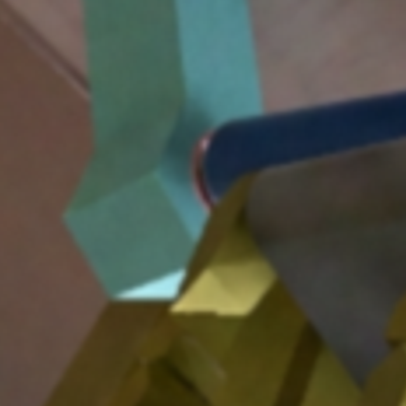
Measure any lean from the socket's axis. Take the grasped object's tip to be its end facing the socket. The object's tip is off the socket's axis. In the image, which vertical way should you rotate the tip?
Down
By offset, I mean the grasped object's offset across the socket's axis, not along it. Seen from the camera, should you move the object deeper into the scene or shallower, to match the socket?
Deeper
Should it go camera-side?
No.
